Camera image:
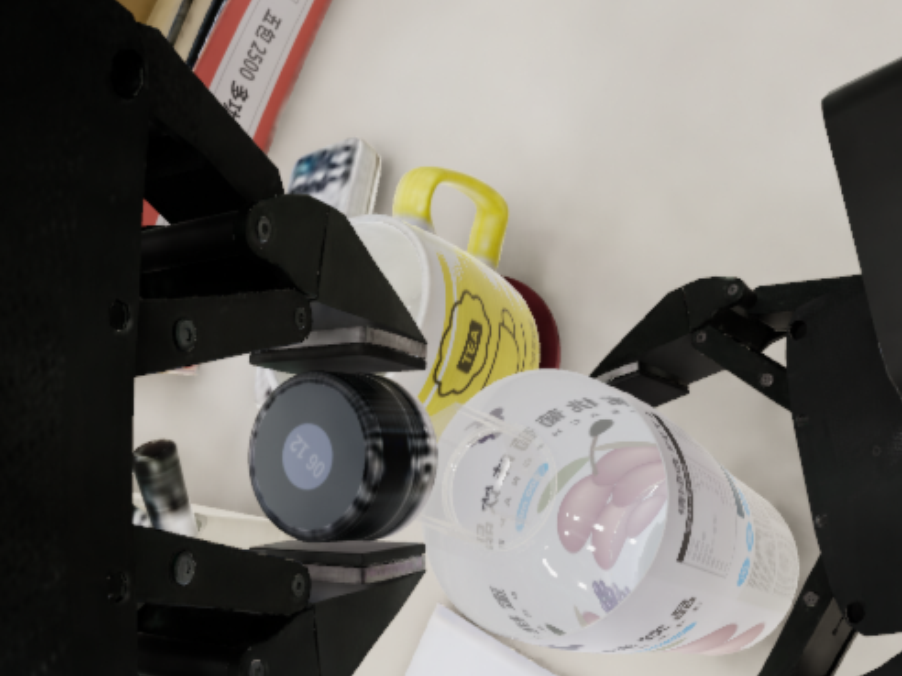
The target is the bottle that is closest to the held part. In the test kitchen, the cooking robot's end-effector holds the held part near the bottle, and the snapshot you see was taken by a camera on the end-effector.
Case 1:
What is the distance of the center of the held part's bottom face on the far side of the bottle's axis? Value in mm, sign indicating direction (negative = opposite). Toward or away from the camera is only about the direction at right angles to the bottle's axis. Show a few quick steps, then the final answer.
Leading end at x=369, y=457, bottle at x=451, y=468
Gap along the axis ≈ 8.8 mm
Pushed straight on, it lands at x=395, y=466
Its miss has a component of 53.5 px away from the camera
Scale that way ≈ 3.97 px/mm
Offset = 53.5 / 3.97 = 13.5 mm
=> 13.5
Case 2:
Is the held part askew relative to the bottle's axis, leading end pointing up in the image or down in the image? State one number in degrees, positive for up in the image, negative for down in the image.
10
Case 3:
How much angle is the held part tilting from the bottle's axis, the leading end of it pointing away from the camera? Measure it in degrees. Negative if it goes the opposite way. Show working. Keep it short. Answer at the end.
Leading end at x=369, y=457
20 mm back along its center line: x=308, y=456
If it were straight, that would be at x=302, y=432
The difference has a component of 11.0 px towards the camera
At about 3.95 px/mm, that's 11.0 / 3.95 = 2.8 mm
Its back end leans asin(2.8 / 20) = 8° that way, so its leading end points away from the camera
=> 8
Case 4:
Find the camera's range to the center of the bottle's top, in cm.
18.0 cm
